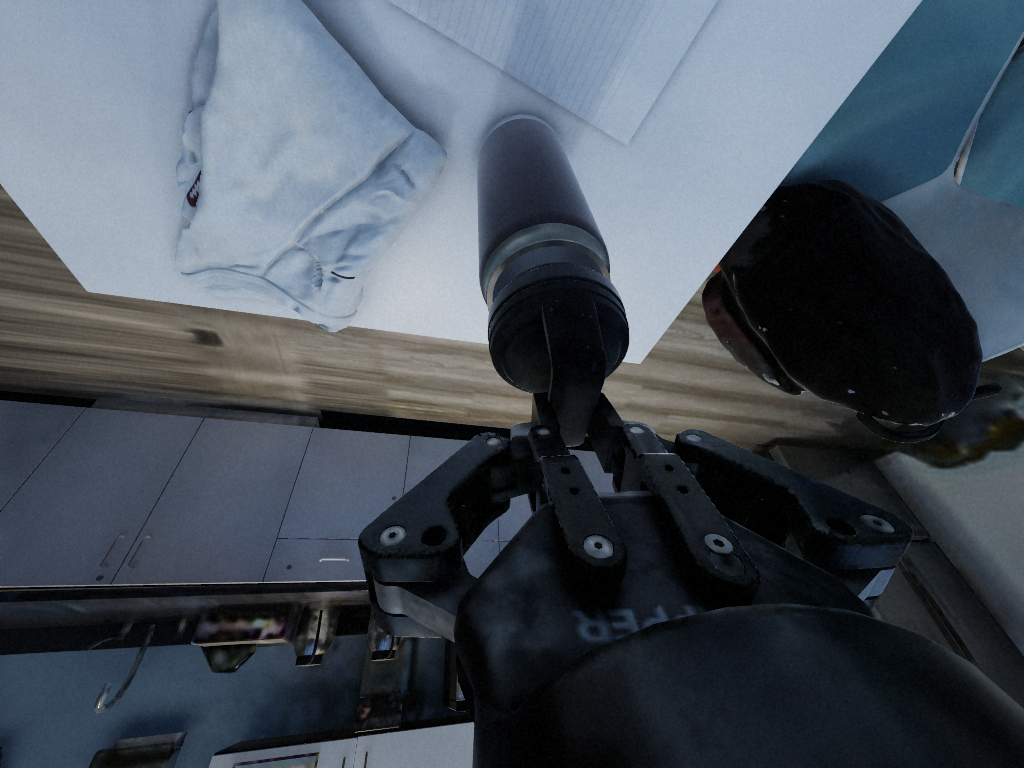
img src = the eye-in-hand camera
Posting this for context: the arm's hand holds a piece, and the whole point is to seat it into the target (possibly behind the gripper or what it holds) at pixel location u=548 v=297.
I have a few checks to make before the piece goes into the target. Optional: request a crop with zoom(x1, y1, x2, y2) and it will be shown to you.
zoom(340, 140, 660, 460)
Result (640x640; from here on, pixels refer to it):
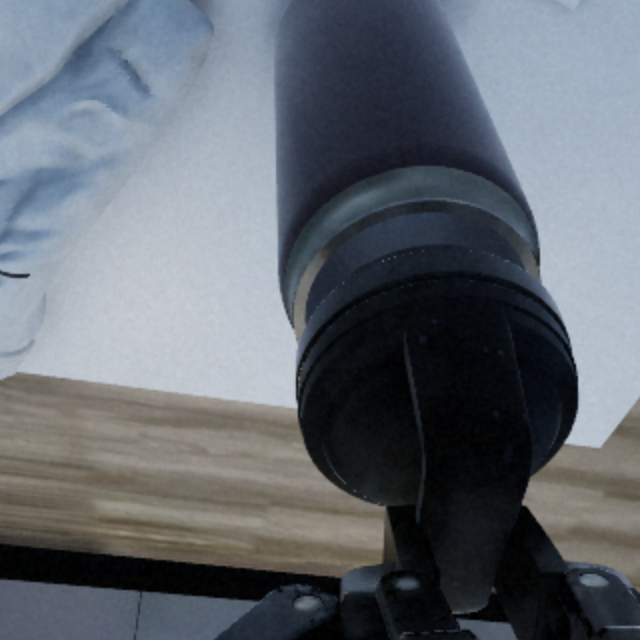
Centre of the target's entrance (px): x=416, y=315
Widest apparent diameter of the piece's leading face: 238 px
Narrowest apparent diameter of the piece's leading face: 181 px
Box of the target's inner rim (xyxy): [305, 212, 528, 396]
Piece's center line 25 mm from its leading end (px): x=435, y=408
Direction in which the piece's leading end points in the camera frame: [-0.04, -0.78, 0.63]
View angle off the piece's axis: 41°
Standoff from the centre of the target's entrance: 17.1 mm
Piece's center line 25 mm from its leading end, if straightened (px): x=438, y=408
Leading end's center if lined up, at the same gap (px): x=424, y=351

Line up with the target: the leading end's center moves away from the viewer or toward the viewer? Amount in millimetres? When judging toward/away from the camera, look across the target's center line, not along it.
1.0 mm away
